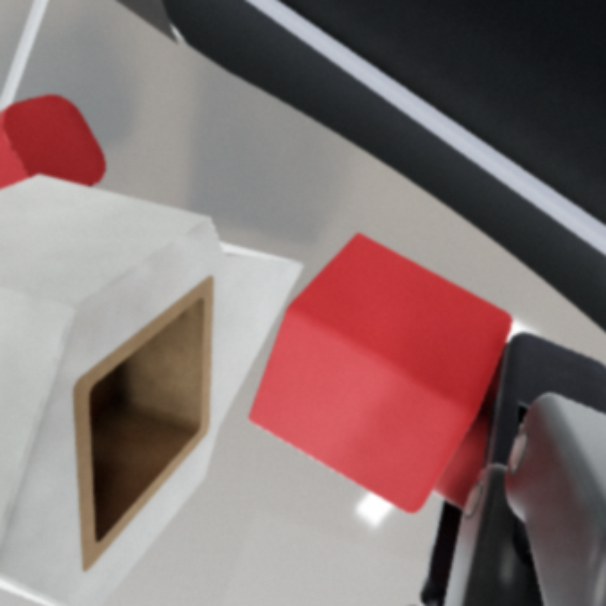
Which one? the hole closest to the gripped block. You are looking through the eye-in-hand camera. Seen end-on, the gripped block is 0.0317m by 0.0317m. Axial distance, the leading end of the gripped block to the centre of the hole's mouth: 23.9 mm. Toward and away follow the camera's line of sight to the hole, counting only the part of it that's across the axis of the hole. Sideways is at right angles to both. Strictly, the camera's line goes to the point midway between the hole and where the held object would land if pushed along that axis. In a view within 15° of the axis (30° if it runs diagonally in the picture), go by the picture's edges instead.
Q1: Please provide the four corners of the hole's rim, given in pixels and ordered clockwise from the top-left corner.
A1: (88, 389), (204, 294), (201, 428), (95, 546)
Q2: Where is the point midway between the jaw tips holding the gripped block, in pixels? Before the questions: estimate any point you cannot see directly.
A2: (526, 406)
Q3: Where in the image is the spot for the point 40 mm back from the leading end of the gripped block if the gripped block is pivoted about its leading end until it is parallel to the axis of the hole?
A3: (493, 373)
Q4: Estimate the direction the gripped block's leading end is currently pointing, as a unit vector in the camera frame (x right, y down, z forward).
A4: [-0.88, -0.46, 0.12]
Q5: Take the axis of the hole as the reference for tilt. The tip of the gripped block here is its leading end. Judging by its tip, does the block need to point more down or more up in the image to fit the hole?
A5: down
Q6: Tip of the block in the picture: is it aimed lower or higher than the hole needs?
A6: higher
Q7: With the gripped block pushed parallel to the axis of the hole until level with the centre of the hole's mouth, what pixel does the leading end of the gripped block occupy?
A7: (201, 293)
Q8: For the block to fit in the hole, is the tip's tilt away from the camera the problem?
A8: No
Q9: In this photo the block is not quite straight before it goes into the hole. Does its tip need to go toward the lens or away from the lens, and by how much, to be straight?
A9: Away from the lens, 9°
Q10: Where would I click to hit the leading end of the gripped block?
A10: (304, 322)
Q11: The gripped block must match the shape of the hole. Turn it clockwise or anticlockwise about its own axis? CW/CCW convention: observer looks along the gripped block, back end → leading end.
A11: clockwise
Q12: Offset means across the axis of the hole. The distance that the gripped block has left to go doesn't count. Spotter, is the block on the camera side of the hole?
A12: No
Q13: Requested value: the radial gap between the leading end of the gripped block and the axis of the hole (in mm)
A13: 25.0 mm
